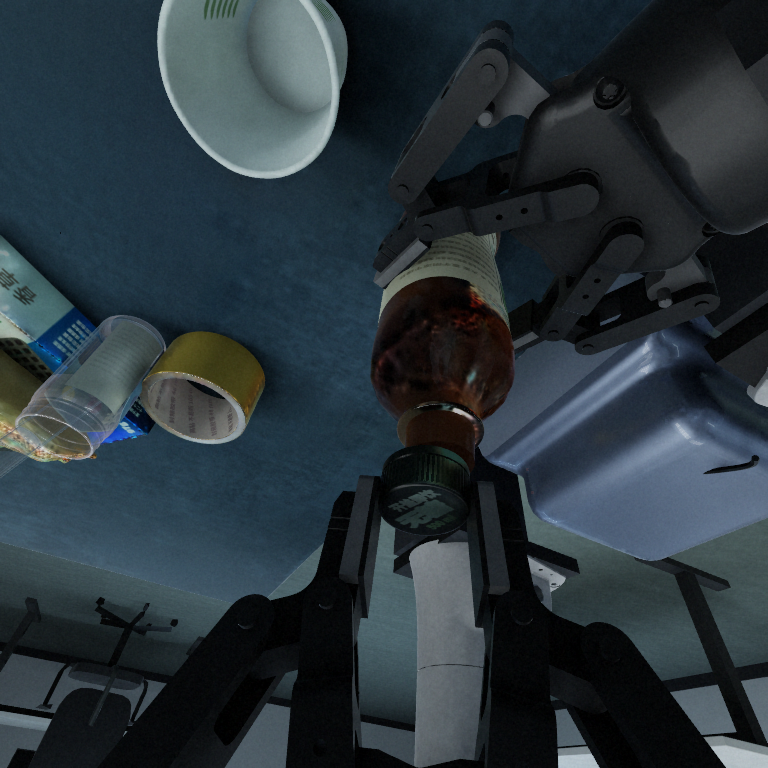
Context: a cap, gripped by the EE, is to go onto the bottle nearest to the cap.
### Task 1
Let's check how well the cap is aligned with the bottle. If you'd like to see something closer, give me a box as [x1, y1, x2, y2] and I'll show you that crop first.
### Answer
[350, 390, 530, 570]
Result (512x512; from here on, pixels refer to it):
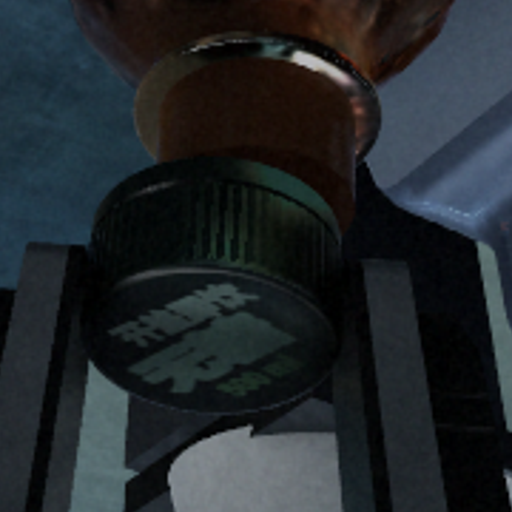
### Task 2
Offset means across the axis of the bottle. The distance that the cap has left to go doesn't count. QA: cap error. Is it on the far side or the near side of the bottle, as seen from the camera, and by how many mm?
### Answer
Far side, 1.9 mm
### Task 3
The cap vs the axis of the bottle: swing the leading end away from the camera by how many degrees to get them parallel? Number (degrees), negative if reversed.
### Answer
-4
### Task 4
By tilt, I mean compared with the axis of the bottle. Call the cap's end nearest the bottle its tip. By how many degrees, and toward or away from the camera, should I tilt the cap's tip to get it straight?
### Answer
4 degrees, toward the camera.
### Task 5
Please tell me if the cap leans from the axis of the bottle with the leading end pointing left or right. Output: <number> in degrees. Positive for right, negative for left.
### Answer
0
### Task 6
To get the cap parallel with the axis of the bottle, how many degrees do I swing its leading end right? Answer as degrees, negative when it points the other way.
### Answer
0
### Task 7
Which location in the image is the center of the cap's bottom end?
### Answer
(214, 238)
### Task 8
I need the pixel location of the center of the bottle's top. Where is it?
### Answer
(253, 208)
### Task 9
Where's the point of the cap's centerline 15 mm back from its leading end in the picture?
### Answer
(212, 342)
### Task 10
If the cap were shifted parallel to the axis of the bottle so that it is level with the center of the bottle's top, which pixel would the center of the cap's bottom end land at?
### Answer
(215, 216)
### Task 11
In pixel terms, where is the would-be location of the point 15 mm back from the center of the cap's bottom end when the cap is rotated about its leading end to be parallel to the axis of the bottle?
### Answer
(212, 347)
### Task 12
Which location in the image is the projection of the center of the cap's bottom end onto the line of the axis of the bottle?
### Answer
(253, 230)
